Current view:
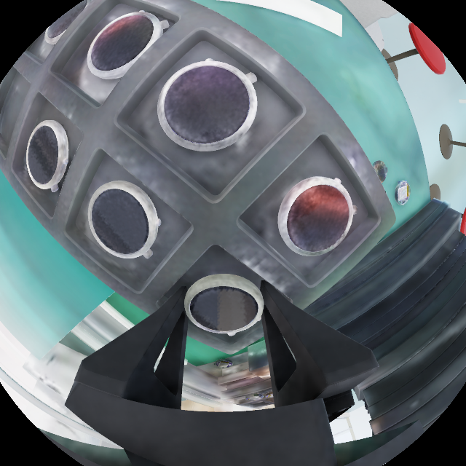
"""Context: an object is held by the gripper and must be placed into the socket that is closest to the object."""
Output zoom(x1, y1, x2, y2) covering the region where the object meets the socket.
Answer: zoom(130, 140, 400, 410)
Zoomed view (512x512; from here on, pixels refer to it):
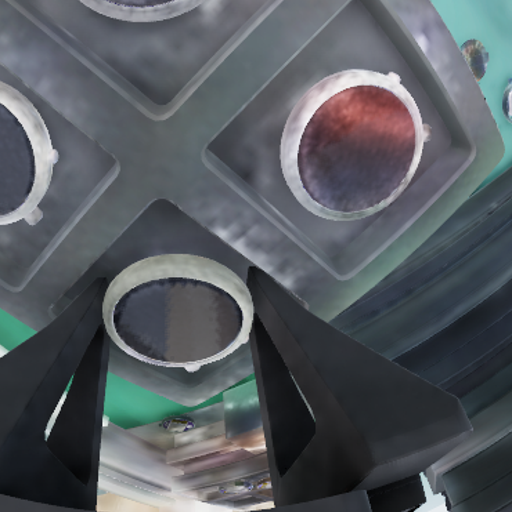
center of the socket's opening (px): (177, 316)
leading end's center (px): (178, 307)
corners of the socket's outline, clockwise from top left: (160, 192), (312, 307), (188, 390), (44, 313)
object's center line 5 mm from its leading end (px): (177, 319)
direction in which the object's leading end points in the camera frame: [-0.03, -0.41, 0.91]
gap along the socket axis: 0.8 mm
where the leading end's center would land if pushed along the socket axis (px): (178, 305)
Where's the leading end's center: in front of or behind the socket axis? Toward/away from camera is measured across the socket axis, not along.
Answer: in front
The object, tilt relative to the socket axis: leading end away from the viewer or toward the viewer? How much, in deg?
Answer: 0.4° toward
